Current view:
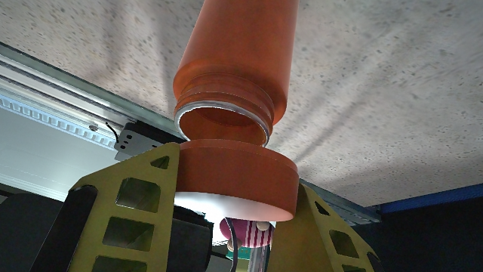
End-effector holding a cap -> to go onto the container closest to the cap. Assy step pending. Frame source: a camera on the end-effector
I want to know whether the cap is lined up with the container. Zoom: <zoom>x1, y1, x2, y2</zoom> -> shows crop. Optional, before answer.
<zoom>100, 12, 360, 272</zoom>
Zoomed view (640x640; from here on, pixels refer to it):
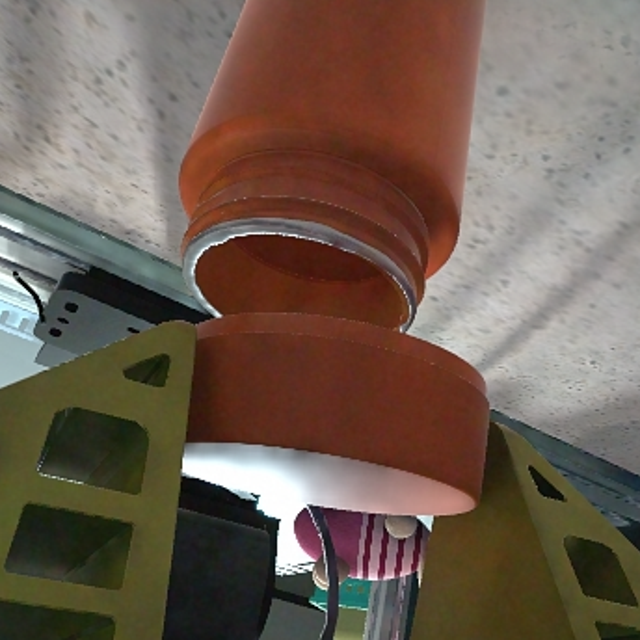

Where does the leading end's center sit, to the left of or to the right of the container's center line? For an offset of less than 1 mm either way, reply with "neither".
right

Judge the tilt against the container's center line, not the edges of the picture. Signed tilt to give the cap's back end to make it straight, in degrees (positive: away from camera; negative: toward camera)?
-7.4°

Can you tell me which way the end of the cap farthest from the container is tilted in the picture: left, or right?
Right

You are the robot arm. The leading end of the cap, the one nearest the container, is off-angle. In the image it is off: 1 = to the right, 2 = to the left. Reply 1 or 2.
2
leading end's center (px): (333, 373)
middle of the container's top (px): (297, 298)
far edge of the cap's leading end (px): (320, 409)
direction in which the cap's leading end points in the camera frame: [0.15, -0.91, 0.39]
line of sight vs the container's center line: 60.0 degrees
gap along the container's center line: 12.2 mm
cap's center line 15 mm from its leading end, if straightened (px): (315, 460)
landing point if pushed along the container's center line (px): (346, 310)
